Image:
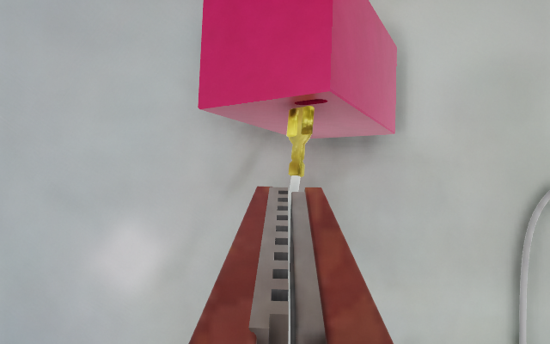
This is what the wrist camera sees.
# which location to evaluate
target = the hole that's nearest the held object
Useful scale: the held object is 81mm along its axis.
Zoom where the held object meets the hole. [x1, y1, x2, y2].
[230, 70, 360, 200]
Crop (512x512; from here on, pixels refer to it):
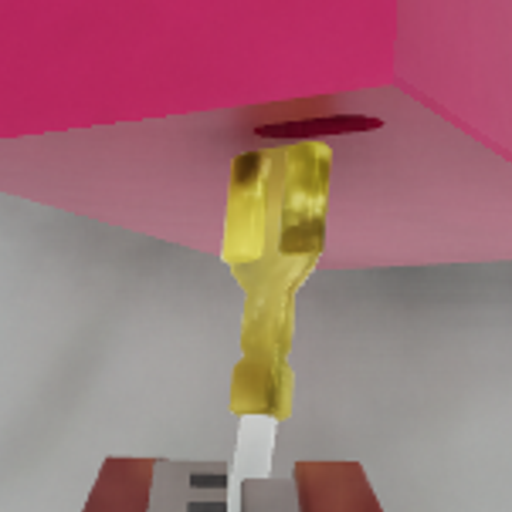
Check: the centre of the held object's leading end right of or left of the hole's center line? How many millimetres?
Left, 2 mm
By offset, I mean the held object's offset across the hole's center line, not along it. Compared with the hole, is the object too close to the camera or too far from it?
Too far
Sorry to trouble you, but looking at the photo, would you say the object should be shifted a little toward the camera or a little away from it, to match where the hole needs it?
toward
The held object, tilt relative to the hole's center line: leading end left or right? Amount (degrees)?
0°
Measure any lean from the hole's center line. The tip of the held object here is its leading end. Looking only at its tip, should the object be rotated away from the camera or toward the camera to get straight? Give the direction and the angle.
Toward the camera, 11°
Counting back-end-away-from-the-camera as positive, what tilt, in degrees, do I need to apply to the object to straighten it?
11 degrees
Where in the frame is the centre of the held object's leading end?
[280, 145]
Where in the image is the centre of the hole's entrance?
[317, 127]
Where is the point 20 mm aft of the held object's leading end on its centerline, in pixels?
[267, 442]
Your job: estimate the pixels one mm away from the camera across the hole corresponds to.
4.2
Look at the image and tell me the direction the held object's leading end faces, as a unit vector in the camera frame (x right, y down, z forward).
[0.06, -0.97, 0.24]
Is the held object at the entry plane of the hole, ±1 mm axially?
Yes
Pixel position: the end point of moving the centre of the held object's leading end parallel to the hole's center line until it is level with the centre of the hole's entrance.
[281, 140]
